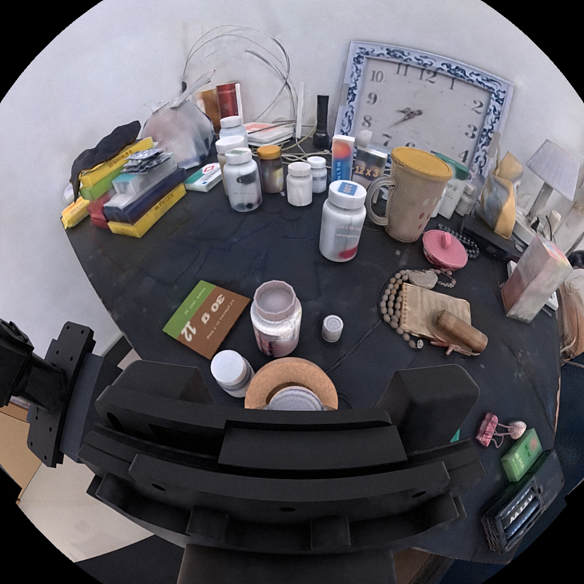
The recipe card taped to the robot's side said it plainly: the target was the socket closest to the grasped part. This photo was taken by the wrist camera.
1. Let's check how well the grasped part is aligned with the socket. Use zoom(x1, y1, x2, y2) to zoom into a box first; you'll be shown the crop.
zoom(230, 350, 360, 480)
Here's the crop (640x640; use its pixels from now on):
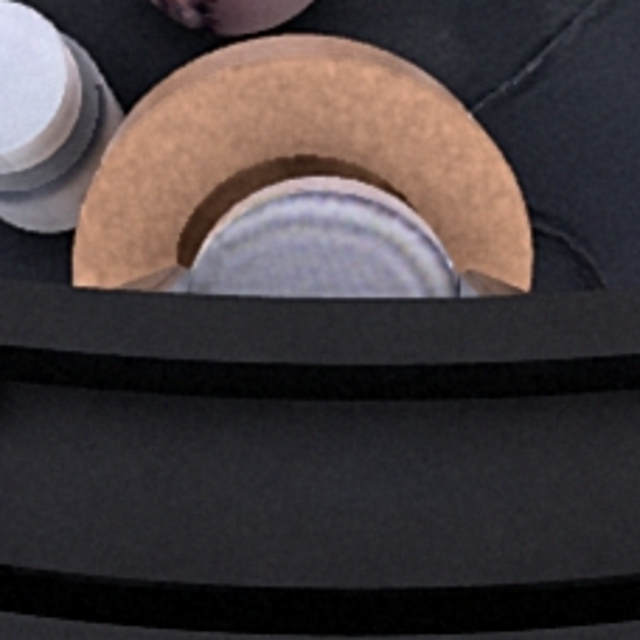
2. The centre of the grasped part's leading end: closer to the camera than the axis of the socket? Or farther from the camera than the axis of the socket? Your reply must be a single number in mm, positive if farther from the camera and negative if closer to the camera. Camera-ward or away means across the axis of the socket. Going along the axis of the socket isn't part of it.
0.6
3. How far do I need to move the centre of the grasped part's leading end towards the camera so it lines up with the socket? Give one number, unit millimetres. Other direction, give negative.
0.6
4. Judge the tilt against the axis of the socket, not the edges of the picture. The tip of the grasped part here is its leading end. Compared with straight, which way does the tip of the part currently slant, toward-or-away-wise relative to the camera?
Away from the camera
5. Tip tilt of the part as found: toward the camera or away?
As found, the tip is tilted 9° away from the camera.
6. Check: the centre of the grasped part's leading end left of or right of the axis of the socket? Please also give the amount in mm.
right, 2.0 mm
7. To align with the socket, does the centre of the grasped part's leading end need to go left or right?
left
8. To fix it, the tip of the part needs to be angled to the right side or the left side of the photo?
It needs to be angled to the left side.
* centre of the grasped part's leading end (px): (323, 300)
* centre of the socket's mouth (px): (305, 277)
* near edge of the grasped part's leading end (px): (302, 175)
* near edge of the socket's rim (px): (283, 156)
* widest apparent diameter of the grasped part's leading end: 263 px
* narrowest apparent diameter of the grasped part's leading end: 242 px
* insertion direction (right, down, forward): [-0.06, 0.10, 0.99]
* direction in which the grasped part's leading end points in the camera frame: [0.03, 0.24, 0.97]
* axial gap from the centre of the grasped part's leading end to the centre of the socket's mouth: 8.7 mm
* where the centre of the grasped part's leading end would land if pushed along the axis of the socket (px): (318, 278)
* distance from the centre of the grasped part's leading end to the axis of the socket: 2.0 mm
